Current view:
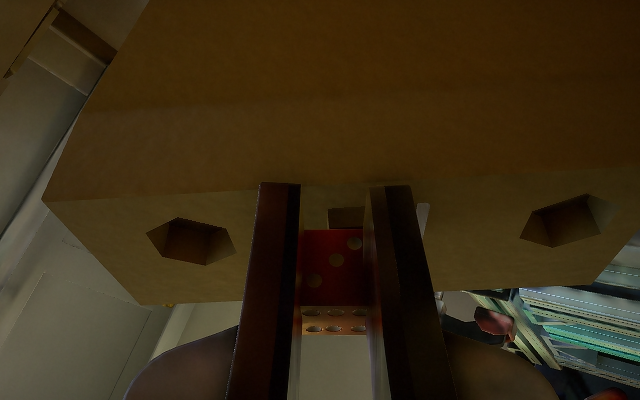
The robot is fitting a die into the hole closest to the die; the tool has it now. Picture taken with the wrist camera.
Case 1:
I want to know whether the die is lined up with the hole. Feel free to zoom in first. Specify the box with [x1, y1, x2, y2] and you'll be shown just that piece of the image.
[160, 0, 550, 390]
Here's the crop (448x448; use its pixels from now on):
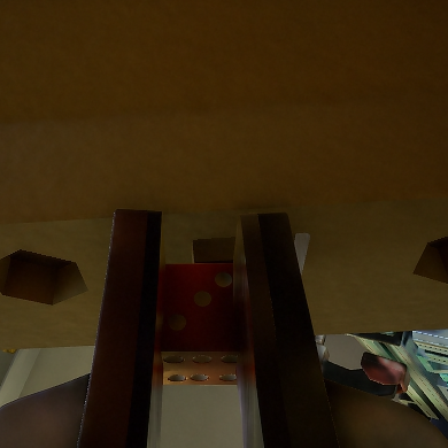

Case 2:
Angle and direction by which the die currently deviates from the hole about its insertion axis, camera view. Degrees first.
2° clockwise

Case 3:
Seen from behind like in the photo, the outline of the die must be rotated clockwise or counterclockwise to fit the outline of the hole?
counterclockwise

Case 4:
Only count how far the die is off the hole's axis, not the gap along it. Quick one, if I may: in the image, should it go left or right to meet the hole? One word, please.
right

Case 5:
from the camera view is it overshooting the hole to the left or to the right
to the left

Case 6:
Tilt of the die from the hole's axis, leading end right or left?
Right

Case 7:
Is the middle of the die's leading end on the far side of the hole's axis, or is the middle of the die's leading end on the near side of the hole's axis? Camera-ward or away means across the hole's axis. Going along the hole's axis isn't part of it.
Near side

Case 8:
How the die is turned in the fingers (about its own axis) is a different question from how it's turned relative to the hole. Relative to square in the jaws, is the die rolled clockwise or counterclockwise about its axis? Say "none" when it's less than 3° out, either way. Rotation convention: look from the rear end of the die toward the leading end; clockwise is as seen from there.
none
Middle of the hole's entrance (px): [248, 268]
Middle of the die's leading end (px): [199, 285]
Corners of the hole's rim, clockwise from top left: [187, 239], [310, 232], [299, 292], [195, 297]
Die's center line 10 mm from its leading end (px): [199, 341]
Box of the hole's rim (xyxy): [187, 232, 310, 297]
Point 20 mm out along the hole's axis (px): [258, 372]
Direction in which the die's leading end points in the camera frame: [0.02, -0.80, 0.60]

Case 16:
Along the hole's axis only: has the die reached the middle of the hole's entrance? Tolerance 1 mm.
No
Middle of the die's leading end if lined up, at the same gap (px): [251, 306]
